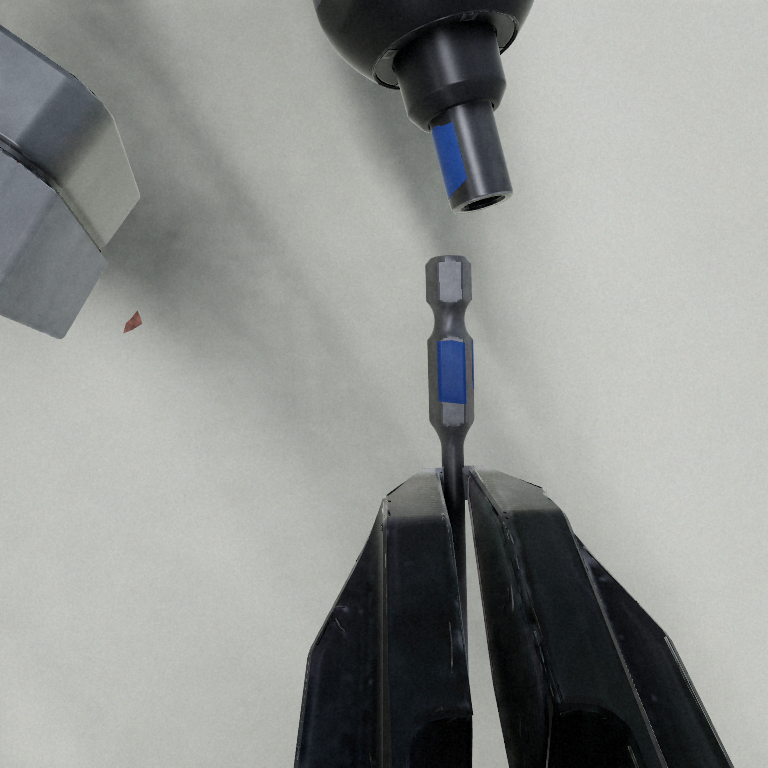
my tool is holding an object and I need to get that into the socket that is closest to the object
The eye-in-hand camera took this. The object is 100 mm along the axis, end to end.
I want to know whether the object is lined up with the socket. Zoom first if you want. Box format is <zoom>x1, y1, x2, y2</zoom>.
<zoom>280, 160, 550, 430</zoom>
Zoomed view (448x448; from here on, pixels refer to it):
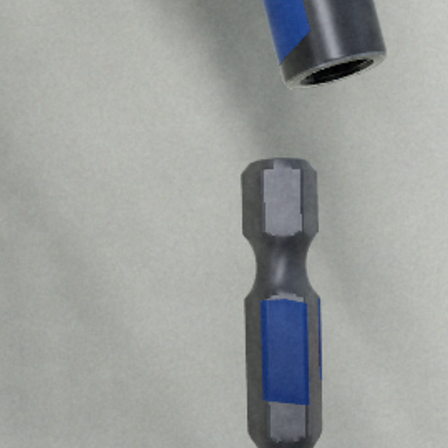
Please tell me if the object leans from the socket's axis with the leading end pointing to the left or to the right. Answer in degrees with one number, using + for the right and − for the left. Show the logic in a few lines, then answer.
Leading end at (278,161)
20 mm back along its center line: (283,375)
If it were straight, that would be at (331,368)
The difference has a component of 48.1 px to the left
At about 10.68 px/mm, that's 48.1 / 10.68 = 4.5 mm
Its back end leans asin(4.5 / 20) = 13° that way, so its leading end points to the right
So: +13
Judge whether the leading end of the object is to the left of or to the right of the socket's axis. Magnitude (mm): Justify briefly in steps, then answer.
Leading end at (278,161), socket at (336,72)
Gap along the axis ≈ 7.5 mm
Pushed straight in, it lands at (258,81)
Its miss has a component of 77.9 px to the left
Scale that way ≈ 10.67 px/mm
Offset = 77.9 / 10.67 = 7.3 mm
So: left, 7.3 mm
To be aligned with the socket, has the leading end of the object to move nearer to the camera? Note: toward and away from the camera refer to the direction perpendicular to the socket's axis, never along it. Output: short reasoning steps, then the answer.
Leading end at (278,161), socket at (336,72)
Gap along the axis ≈ 7.5 mm
Pushed straight in, it lands at (258,81)
Its miss has a component of 13.0 px nearer to the camera
Scale that way ≈ 1.95 px/mm
Offset = 13.0 / 1.95 = 6.7 mm
So: no
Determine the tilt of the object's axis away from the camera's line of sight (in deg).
84°
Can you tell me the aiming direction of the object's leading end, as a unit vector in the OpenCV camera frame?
[-0.03, -1.00, -0.08]
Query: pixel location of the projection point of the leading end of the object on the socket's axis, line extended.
(355,147)
